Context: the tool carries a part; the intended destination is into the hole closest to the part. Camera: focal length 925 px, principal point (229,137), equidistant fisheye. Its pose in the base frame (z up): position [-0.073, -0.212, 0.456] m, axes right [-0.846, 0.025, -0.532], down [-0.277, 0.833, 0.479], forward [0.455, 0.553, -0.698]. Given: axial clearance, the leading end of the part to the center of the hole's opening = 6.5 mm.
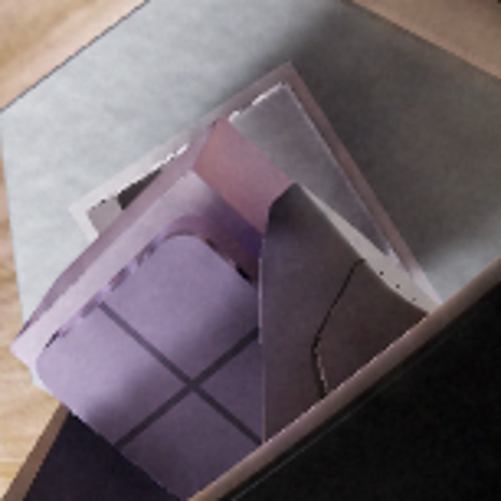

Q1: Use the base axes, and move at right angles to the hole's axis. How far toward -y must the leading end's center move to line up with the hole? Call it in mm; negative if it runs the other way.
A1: +1.4
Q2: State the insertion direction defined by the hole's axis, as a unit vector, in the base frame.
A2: [0.23, 0.39, -0.89]
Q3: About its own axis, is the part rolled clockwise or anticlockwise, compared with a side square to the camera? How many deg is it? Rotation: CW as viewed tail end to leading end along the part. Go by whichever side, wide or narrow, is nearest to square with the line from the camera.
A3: clockwise, 27.3°
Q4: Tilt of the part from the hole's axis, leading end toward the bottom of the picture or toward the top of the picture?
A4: up
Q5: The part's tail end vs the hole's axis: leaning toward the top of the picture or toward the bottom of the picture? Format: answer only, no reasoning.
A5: down
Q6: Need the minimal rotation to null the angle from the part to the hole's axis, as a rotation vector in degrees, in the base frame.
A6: [6, 8, 5]
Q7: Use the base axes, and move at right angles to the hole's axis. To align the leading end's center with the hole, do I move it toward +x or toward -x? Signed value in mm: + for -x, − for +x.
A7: +0.8
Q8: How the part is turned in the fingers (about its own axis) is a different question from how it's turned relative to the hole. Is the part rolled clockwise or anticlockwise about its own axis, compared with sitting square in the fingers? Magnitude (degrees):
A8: clockwise, 0.2°
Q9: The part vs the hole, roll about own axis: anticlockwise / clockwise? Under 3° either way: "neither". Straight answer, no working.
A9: anticlockwise
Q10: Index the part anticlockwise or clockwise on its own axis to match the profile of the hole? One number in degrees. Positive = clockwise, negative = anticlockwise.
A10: +10.7
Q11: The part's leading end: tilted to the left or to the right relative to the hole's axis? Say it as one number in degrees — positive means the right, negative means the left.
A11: -8.2
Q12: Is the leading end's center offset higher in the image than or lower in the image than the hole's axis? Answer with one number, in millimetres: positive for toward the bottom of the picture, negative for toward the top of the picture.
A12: +1.4
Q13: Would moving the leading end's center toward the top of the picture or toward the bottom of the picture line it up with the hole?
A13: up
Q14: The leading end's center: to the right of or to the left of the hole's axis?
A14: left
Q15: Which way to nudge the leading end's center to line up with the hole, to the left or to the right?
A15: right
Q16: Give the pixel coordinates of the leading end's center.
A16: (226,283)
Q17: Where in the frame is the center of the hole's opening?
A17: (249,258)
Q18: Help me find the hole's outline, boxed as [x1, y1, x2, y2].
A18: [84, 80, 428, 415]
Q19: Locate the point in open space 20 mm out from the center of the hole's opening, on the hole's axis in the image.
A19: (202,309)
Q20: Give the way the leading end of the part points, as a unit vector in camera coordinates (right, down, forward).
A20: [0.14, -0.30, 0.94]
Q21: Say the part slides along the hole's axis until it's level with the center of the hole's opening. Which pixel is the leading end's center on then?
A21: (241,268)
